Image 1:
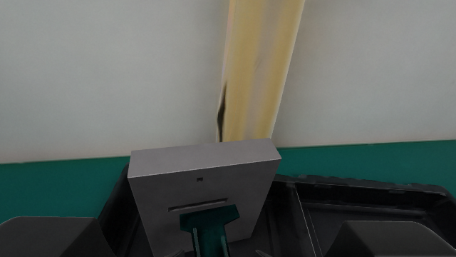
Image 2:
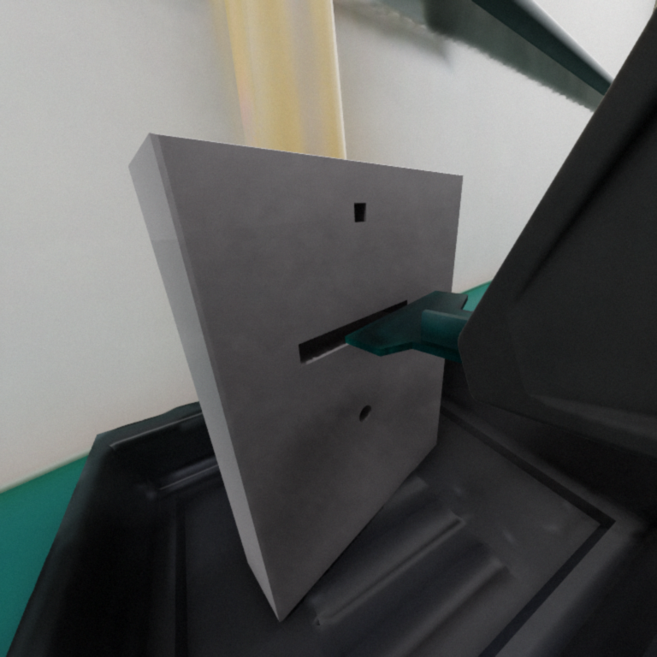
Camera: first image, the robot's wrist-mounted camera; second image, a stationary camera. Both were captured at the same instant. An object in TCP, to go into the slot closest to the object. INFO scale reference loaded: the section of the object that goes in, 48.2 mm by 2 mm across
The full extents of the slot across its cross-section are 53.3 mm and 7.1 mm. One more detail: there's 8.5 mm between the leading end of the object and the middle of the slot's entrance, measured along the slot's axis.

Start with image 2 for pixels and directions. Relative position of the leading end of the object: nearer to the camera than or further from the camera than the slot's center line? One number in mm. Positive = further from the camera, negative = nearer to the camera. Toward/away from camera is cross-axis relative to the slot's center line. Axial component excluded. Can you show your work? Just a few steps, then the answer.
Image 2: leading end at (395, 312), slot at (363, 327)
Image 1: leading end at (207, 209), slot at (199, 204)
Let g be the gap along the axis, d the offset away from image 2's camera, and s the offset downward in image 2
s ≈ -7.6 mm
In image 2 it looks 8.5 mm out along the axis: 0.79 g + 0.61 d + 0.03 s = 8.5
In image 1 it looks 6.7 mm across the axis (right is positive): 0.87 d - 0.5 s = 6.7
Solving: g = 8.5 mm, d = 3.3 mm
=> 3.3
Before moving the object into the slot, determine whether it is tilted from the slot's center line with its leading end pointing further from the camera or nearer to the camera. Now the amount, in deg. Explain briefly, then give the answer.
Leading end at (395, 312)
20 mm back along its center line: (459, 326)
If it were straight, that would be at (459, 325)
The difference has a component of 0.4 px further from the camera
At about 1.39 px/mm, that's 0.4 / 1.39 = 0.3 mm
Its tail end leans asin(0.3 / 20) = 1° that way, so its leading end points nearer to the camera
=> Nearer, 1°
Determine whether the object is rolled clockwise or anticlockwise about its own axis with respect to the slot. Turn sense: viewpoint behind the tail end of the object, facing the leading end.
Anticlockwise
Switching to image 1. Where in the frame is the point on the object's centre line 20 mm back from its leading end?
(212, 233)
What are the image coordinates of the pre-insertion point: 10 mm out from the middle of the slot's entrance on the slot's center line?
(200, 215)
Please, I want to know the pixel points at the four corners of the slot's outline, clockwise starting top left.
(167, 207), (228, 197), (227, 201), (168, 212)
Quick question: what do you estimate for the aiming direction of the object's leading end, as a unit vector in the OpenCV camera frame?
[-0.25, -0.64, 0.73]
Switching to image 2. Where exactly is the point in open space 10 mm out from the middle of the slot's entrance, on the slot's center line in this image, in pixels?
(387, 335)
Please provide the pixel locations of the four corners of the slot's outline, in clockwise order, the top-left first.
(298, 344), (407, 299), (406, 316), (301, 367)
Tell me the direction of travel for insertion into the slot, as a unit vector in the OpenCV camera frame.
[-0.67, -0.22, 0.71]
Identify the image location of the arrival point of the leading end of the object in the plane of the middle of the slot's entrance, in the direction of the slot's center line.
(374, 307)
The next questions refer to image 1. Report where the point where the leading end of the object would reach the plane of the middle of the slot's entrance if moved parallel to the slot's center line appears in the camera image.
(206, 200)
